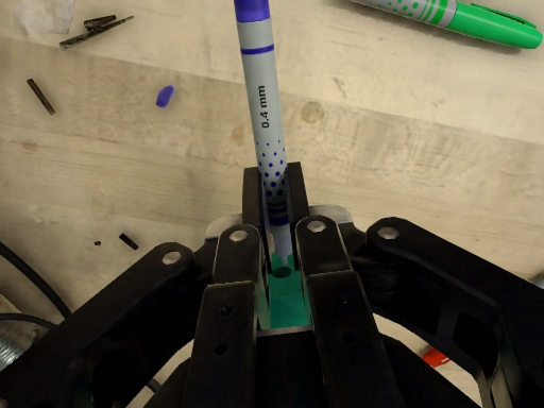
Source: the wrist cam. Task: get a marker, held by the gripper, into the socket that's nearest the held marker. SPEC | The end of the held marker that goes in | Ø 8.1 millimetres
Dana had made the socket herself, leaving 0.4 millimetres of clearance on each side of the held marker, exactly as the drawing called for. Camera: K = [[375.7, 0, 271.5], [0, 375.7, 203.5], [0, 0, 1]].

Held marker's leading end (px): (285, 264)
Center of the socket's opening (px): (281, 272)
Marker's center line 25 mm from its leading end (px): (279, 219)
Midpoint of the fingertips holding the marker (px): (275, 187)
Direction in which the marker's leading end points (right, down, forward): [0.11, 0.83, 0.54]
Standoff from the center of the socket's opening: 3.7 mm
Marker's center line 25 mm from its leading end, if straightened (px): (280, 214)

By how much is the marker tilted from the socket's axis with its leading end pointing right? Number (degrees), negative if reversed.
+1

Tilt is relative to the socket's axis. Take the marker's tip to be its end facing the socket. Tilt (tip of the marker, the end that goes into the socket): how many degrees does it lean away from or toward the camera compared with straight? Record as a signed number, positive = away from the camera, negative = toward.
8°
